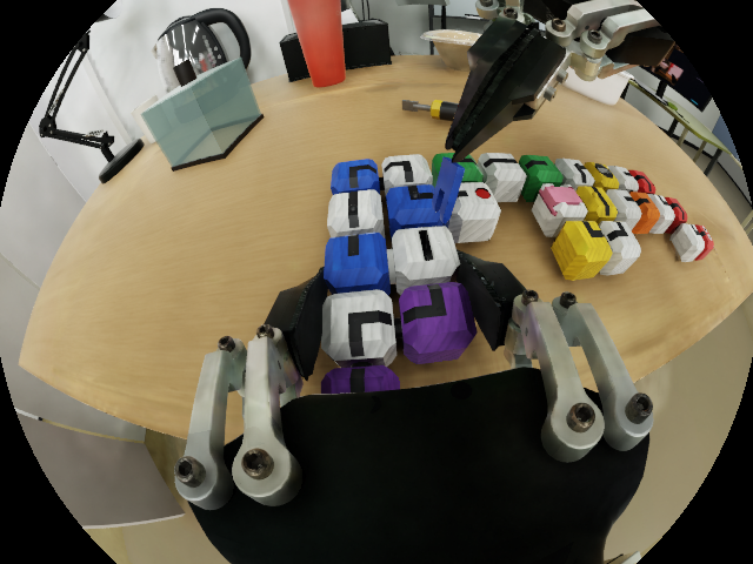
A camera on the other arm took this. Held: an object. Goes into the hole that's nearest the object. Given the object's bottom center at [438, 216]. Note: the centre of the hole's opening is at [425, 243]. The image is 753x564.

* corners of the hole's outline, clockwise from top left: [418, 230], [426, 229], [433, 258], [424, 259]
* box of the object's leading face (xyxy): [431, 208, 447, 225]
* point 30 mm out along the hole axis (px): [430, 191]
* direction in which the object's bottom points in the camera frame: [-0.15, 0.78, 0.61]
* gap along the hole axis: 17.0 mm
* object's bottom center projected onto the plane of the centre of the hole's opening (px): [435, 243]
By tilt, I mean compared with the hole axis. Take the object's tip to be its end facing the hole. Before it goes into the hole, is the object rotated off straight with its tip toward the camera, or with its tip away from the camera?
It's rotated with its tip toward the camera.
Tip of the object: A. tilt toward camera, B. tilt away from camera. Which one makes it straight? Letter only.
B
